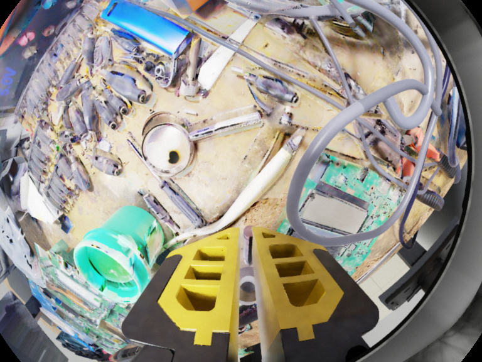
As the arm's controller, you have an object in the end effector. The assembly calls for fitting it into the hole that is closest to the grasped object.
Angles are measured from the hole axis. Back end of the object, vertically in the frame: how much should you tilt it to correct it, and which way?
10°, down
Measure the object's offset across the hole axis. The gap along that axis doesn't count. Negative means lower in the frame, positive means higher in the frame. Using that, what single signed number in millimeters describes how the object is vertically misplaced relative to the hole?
+9.3 mm
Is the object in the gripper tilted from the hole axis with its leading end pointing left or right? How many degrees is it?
right, 1 deg
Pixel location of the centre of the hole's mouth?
(248, 283)
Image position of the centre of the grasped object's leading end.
(249, 265)
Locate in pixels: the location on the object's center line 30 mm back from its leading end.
(250, 238)
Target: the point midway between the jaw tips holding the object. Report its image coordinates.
(245, 234)
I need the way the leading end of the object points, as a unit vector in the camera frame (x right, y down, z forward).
[0.01, 0.77, 0.64]
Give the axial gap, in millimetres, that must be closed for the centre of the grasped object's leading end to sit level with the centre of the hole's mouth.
Can't tell exactly when looking along the axis: about 6 to 21 mm. A look from the side would help.
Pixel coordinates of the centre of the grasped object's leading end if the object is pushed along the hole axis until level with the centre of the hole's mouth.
(248, 270)
